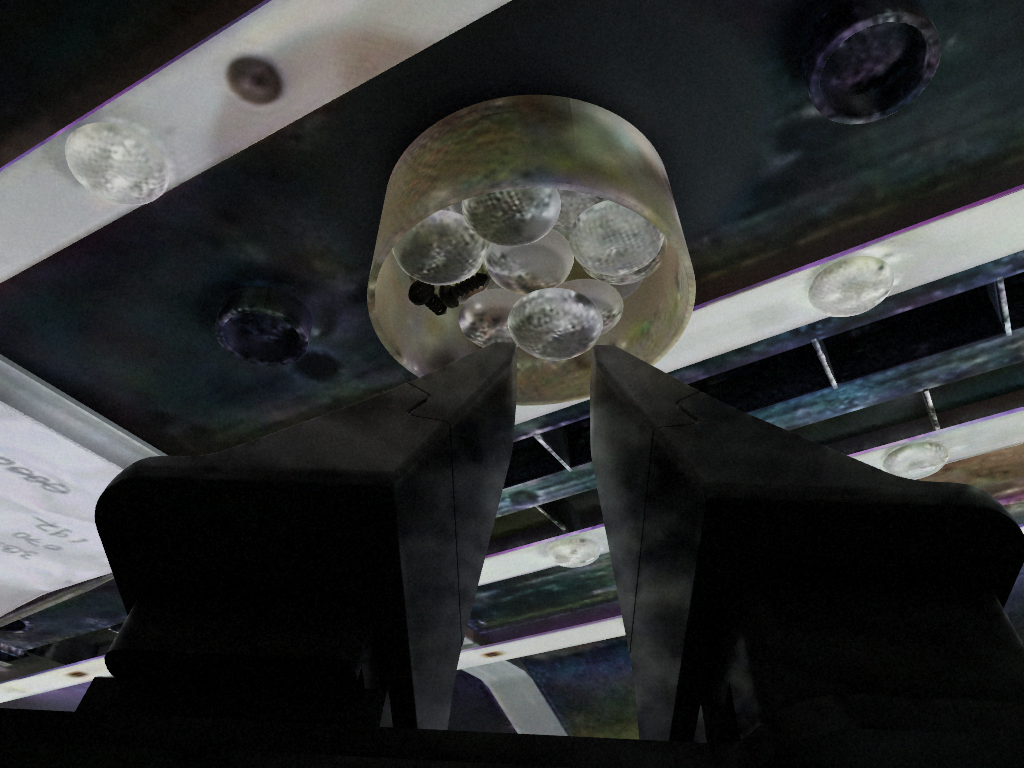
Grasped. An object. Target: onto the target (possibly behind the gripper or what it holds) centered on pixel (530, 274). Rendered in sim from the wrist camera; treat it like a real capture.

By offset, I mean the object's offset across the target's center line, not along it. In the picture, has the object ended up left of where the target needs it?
No
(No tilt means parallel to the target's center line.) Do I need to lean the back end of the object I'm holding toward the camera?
No.
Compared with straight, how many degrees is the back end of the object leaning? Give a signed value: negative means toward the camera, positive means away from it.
-2°
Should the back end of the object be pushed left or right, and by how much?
Right, 4°
